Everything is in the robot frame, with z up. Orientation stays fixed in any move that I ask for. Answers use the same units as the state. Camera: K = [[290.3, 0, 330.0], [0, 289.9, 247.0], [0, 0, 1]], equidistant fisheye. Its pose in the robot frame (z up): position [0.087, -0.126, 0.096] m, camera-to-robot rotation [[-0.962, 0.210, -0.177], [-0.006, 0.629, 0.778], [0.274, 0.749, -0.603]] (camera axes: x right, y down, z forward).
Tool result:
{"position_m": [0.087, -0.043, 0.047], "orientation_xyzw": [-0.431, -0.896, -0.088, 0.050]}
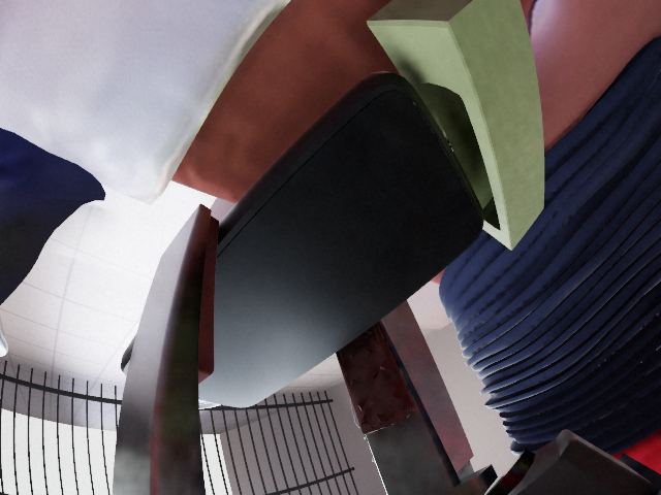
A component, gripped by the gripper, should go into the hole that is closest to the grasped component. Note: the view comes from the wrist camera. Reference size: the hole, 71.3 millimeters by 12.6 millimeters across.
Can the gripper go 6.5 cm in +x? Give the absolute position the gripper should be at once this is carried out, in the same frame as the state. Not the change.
[0.152, -0.043, 0.047]
